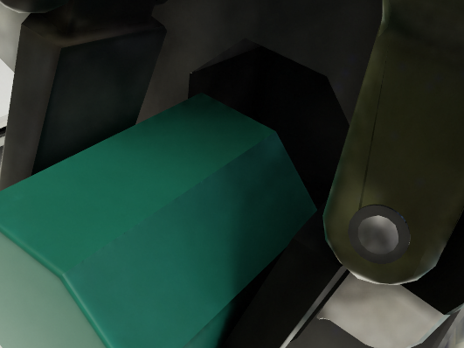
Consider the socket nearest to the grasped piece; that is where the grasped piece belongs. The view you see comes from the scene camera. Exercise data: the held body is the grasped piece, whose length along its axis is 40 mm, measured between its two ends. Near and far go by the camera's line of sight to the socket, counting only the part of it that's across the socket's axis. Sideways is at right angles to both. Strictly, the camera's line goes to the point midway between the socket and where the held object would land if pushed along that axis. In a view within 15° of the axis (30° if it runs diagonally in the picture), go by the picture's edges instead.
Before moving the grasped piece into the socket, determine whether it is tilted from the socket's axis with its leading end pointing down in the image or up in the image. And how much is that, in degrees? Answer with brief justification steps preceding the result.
Leading end at (228, 196)
30 mm back along its center line: (97, 292)
If it were straight, that would be at (94, 286)
The difference has a component of 6.7 px down in the image
At about 6.91 px/mm, that's 6.7 / 6.91 = 1.0 mm
Its back end leans asin(1.0 / 30) = 2° that way, so its leading end points up in the image
Answer: 2 deg up
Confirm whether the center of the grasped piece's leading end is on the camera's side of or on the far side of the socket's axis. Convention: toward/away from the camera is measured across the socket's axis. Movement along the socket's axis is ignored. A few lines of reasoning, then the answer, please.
Leading end at (228, 196), socket at (265, 156)
Gap along the axis ≈ 6.5 mm
Pushed straight in, it lands at (250, 181)
Its miss has a component of 27.1 px away from the camera
Scale that way ≈ 3.63 px/mm
Offset = 27.1 / 3.63 = 7.5 mm
Answer: Far side
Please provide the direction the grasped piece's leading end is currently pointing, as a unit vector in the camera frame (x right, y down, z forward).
[0.55, -0.46, 0.70]
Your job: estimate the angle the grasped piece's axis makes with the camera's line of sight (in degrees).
52
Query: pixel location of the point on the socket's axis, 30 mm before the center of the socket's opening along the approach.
(141, 236)
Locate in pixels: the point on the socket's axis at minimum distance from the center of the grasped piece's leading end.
(243, 170)
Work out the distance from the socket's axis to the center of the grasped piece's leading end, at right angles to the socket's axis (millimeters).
7.8
